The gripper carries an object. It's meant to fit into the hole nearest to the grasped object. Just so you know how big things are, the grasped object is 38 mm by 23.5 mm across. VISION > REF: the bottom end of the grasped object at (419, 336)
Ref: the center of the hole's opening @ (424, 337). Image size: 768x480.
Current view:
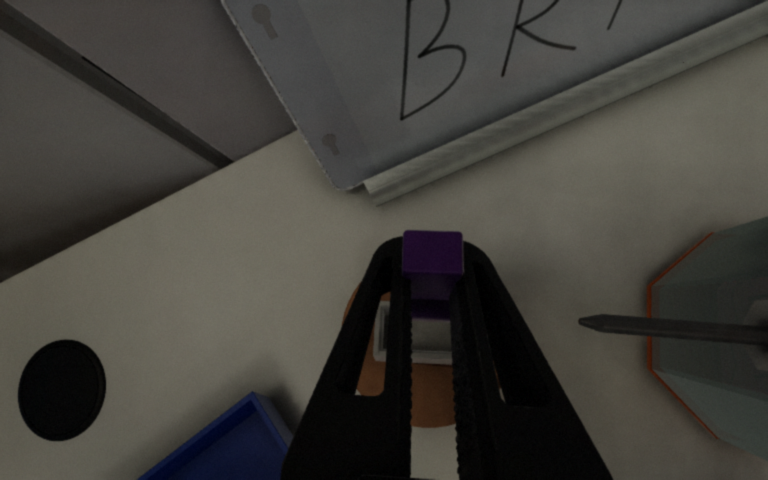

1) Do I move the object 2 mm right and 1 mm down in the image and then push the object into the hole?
No. Swing the object's tail end 6° left and 13° down in the image, pivoting on its leading end. Turn it 4° clockwise, as seen from its tail end. Then make that move, and slide it straight in.

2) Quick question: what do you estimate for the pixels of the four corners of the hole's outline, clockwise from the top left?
(385, 306), (469, 314), (466, 369), (380, 359)

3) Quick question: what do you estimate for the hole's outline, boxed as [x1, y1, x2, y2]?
[380, 306, 469, 369]

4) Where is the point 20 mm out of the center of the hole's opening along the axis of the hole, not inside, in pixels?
(421, 339)

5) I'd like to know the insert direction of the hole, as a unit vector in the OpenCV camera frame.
[0.15, 0.16, 0.98]

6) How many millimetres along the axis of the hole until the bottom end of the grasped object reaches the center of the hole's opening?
Unclear from nearly end-on: probably 3 to 26 mm. A side view would settle it.

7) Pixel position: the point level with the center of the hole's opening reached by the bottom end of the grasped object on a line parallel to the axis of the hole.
(420, 335)
